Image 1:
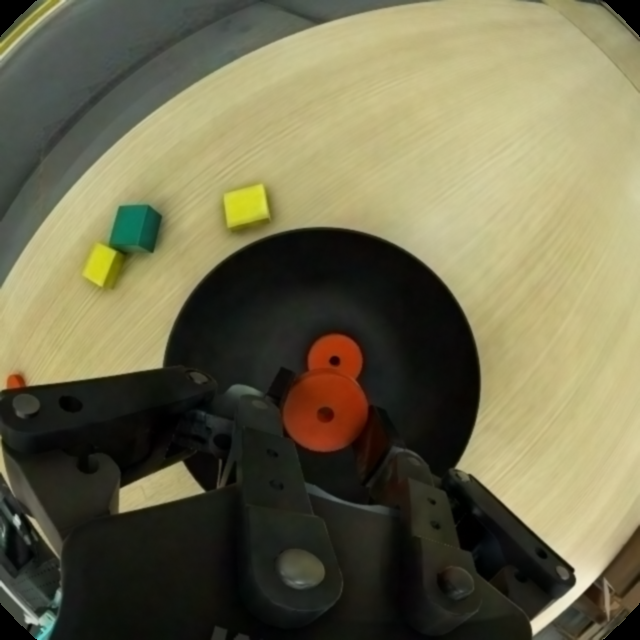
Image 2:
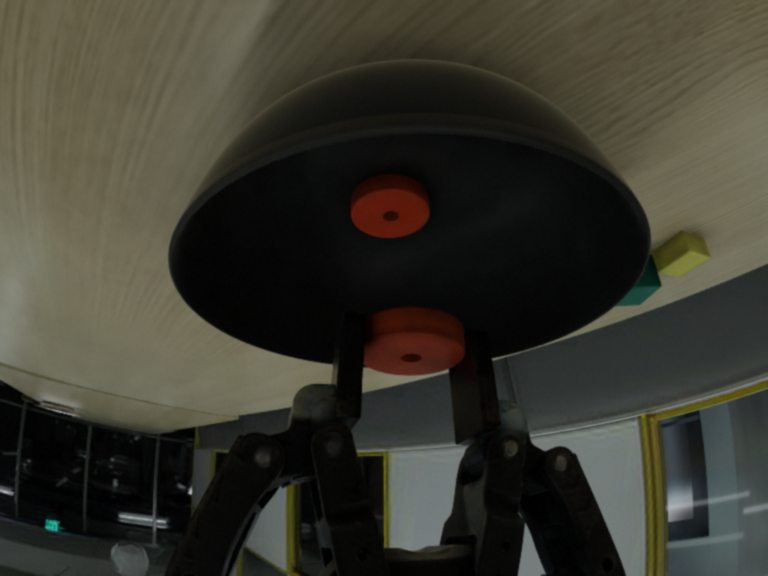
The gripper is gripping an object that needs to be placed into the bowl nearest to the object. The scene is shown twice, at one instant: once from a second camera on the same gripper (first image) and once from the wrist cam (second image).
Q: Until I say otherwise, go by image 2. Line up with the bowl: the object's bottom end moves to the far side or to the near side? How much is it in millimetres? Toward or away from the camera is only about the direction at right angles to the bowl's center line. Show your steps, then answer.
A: Image 2: leading end at (410, 331), bowl at (412, 311)
Image 1: leading end at (324, 406), bowl at (322, 399)
Let g be the gap along the axis, d the offset away from image 2's camera, and s the offset to the right in image 2
s ≈ -0.8 mm
In image 2 it looks 7.1 mm out along the axis: 0.93 g + 0.38 d = 7.1
In image 1 it looks 3.3 mm out along the axis: 0.21 g - 0.96 d - 0.18 s = 3.3
Solving: g = 8.2 mm, d = -1.5 mm
Final answer: far side, 1.5 mm

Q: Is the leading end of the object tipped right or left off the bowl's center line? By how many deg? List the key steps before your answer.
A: Leading end at (410, 331)
10 mm back along its center line: (411, 357)
If it were straight, that would be at (411, 358)
The difference has a component of 0.6 px left
At about 2.93 px/mm, that's 0.6 / 2.93 = 0.2 mm
Its tail end leans asin(0.2 / 10) = 1° that way, so its leading end points right
Final answer: right, 1°

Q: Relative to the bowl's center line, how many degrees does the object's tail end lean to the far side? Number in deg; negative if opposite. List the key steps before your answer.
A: Leading end at (410, 331)
10 mm back along its center line: (411, 357)
If it were straight, that would be at (411, 358)
The difference has a component of 0.9 px to the near side
At about 0.78 px/mm, that's 0.9 / 0.78 = 1.2 mm
Its tail end leans asin(1.2 / 10) = 7° that way, so its leading end points to the far side
Final answer: -7
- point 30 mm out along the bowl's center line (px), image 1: (324, 415)
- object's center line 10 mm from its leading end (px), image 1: (325, 414)
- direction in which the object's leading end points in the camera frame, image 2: [0.02, -0.84, 0.54]
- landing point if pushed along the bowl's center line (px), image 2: (410, 309)
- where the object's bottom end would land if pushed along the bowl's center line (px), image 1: (324, 402)

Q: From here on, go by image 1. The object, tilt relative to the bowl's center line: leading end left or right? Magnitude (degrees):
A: left, 1°
